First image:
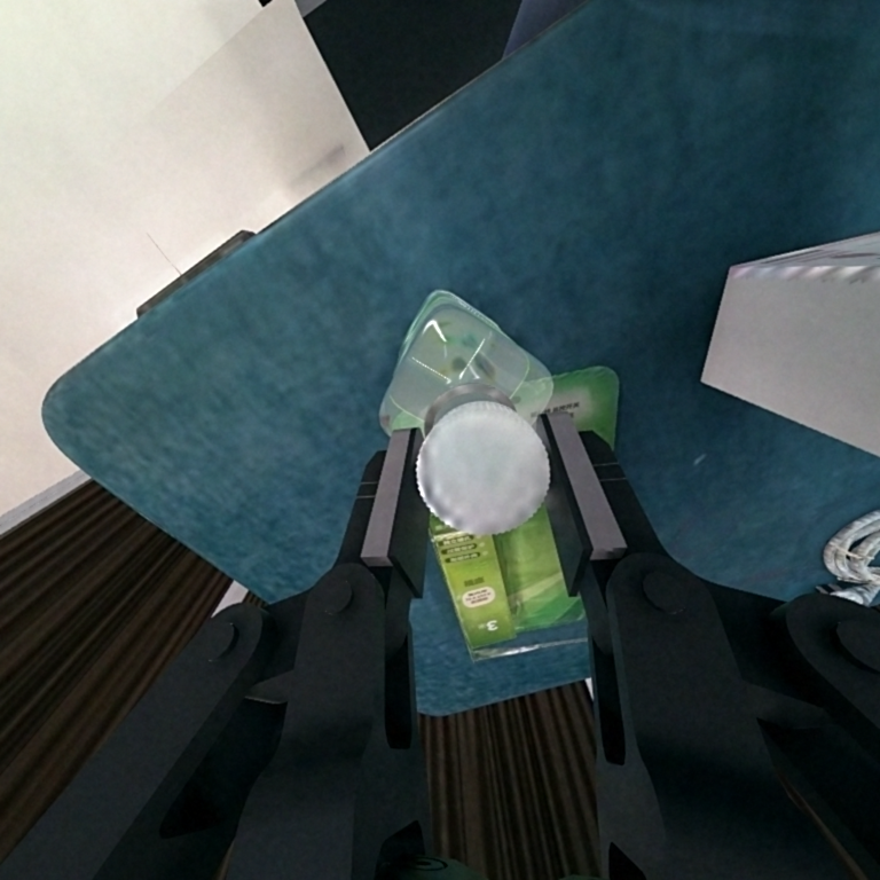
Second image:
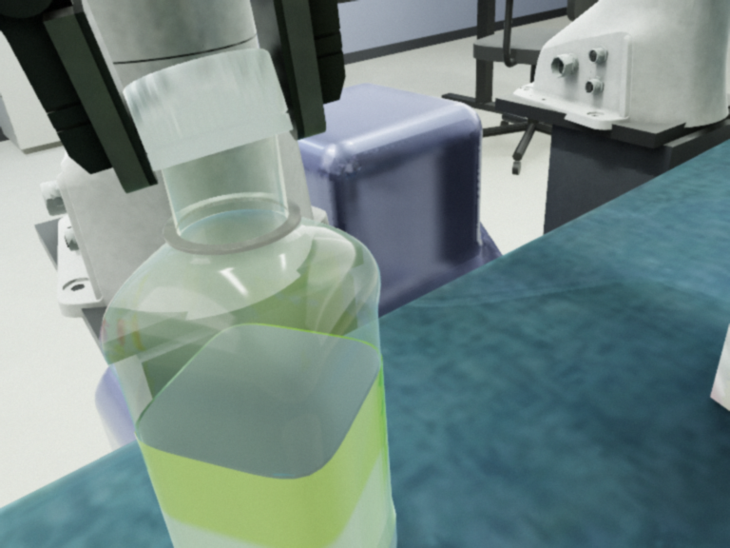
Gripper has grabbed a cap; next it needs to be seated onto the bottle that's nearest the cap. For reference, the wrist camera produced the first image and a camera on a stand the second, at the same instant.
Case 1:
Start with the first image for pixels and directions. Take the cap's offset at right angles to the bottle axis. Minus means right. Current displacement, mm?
-1 mm
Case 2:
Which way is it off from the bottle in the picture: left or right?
Right
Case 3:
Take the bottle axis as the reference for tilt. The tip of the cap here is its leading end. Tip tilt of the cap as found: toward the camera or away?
As found, the tip is tilted 18° away from the camera.
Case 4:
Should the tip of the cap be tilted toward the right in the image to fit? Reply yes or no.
no
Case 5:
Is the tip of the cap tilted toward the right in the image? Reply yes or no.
yes
